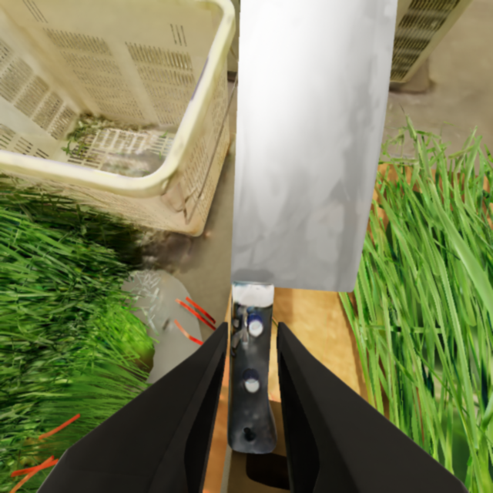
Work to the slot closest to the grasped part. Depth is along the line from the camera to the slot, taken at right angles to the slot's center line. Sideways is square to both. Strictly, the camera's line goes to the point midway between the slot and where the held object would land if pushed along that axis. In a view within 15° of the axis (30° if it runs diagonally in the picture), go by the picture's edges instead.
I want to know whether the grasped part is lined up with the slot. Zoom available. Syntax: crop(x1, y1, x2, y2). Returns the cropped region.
crop(140, 223, 410, 493)
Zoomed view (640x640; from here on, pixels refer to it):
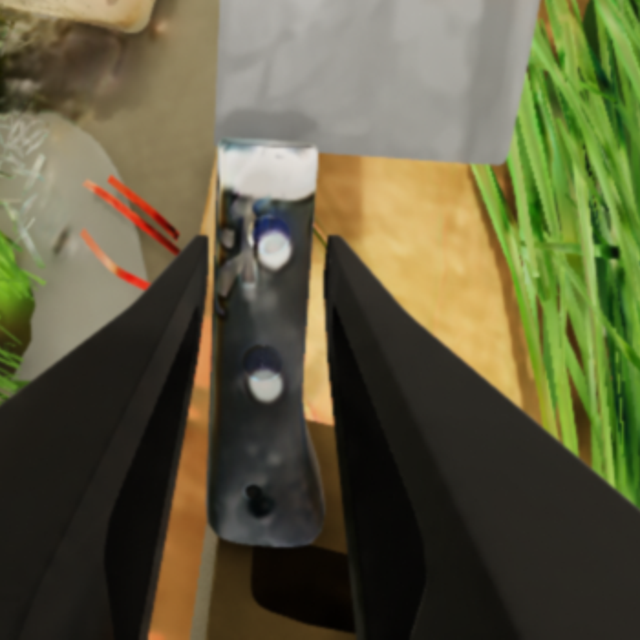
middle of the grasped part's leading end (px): [254, 527]
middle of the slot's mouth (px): [317, 584]
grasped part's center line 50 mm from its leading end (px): [282, 353]
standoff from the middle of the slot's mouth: 1.4 mm
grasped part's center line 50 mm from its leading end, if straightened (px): [295, 357]
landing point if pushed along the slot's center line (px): [253, 532]

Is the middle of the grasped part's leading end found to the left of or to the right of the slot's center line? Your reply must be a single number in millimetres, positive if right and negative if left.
-17.6

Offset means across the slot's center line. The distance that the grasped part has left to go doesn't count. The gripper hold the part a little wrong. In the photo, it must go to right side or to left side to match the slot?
Right side

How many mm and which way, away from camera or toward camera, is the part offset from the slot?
2.2 mm away from the camera.

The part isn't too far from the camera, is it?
Yes, it is.

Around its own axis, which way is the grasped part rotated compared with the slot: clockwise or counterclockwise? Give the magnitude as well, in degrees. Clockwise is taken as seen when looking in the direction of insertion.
counterclockwise, 2 degrees

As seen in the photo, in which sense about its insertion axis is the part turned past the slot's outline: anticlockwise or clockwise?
anticlockwise

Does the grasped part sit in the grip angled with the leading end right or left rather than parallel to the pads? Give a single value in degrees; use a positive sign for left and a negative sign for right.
5

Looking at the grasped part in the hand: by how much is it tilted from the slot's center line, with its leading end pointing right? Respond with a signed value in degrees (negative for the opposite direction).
4

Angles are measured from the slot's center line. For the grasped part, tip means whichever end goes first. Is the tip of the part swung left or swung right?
It's swung right.
